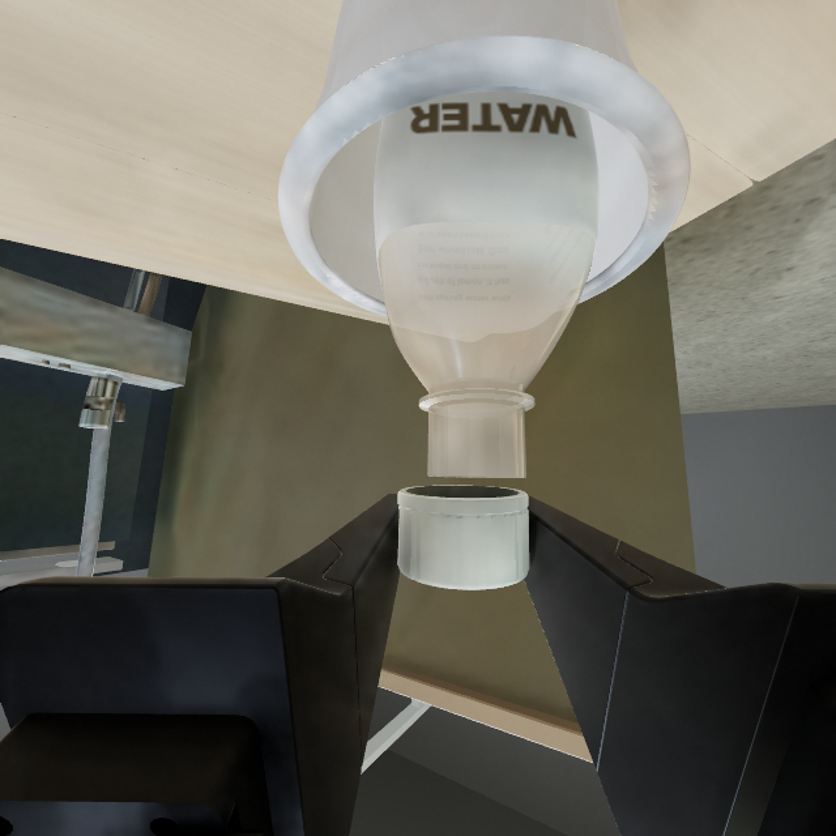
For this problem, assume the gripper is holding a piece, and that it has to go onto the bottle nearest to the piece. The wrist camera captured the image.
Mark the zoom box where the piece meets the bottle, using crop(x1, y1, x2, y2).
crop(370, 430, 580, 640)
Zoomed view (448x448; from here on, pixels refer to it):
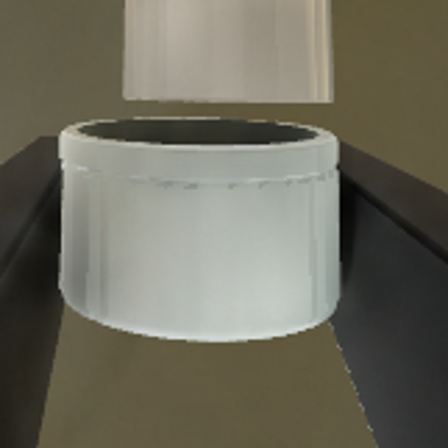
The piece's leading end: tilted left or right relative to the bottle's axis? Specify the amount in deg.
0°
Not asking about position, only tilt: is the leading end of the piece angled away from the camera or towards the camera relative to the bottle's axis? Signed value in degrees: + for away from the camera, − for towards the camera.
-6
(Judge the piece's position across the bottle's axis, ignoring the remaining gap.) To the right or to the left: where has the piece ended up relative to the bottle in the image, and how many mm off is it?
To the left, 3.6 mm
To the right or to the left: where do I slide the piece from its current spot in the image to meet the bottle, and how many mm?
To the right, 3.6 mm
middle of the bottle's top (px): x=226, y=101
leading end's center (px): x=196, y=130
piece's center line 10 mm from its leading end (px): x=196, y=215
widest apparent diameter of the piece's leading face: 277 px
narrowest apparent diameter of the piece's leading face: 31 px
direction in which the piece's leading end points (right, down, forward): [0.01, -1.00, 0.08]
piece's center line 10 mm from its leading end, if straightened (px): x=195, y=217
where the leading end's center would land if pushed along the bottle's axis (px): x=196, y=100
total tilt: 6°
